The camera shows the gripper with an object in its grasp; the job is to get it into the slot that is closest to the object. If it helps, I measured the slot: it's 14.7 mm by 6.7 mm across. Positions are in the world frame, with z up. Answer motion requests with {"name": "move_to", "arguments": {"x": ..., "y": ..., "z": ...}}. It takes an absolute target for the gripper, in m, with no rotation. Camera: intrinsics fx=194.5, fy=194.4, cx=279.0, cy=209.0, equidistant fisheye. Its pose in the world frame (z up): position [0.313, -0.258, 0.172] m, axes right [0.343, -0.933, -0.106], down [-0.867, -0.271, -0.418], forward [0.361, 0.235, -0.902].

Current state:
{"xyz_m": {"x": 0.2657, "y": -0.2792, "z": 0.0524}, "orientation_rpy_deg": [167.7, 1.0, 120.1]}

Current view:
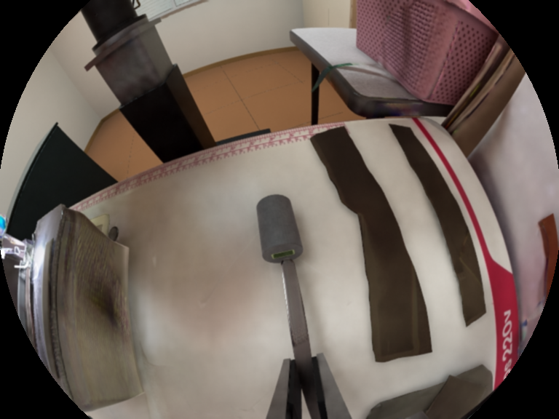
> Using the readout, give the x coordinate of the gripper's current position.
0.2657 m
